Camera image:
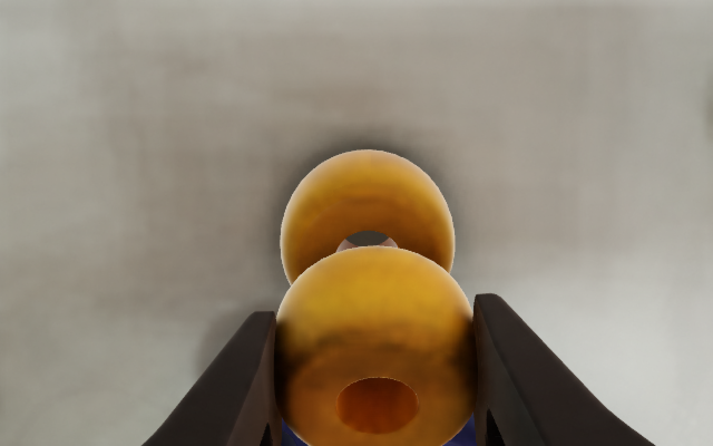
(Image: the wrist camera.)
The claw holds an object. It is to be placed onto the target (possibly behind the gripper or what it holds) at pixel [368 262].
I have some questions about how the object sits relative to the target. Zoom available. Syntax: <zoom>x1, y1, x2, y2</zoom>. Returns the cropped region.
<zoom>200, 66, 580, 446</zoom>
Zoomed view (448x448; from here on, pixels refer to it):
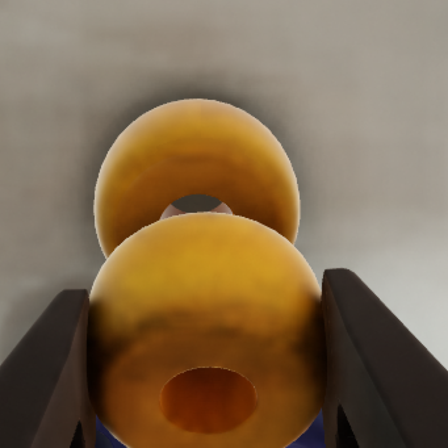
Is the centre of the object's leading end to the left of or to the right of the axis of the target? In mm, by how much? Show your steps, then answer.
Leading end at x=204, y=287, target at x=197, y=231
Gap along the axis ≈ 10.5 mm
Pushed straight on, it lands at x=202, y=250
Its miss has a component of 4.4 px to the right
Scale that way ≈ 7.53 px/mm
Offset = 4.4 / 7.53 = 0.6 mm
So: 0.6 mm right
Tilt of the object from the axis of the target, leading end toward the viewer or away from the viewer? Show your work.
If it were straight, the object would be seen about 28° from end-on
It's seen about 42° from end-on
Its back end leans 42 - 28 = 14° away from the viewer, so its leading end points toward the viewer
So: Toward
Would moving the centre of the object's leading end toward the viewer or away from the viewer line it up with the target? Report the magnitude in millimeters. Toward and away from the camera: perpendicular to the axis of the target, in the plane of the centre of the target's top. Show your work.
Leading end at x=204, y=287, target at x=197, y=231
Gap along the axis ≈ 10.5 mm
Pushed straight on, it lands at x=202, y=250
Its miss has a component of 19.3 px away from the viewer
Scale that way ≈ 6.83 px/mm
Offset = 19.3 / 6.83 = 2.8 mm
So: 2.8 mm toward
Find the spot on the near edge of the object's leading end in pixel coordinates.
x=201, y=204
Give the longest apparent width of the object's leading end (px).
209
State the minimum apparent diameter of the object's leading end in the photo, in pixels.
156
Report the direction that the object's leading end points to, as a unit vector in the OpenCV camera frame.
[-0.01, -0.59, 0.81]
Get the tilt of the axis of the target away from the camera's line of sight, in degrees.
25
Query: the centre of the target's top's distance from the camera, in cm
13.1 cm
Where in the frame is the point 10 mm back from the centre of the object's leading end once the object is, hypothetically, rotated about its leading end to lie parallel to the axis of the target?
x=206, y=328
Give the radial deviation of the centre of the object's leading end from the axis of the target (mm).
2.9
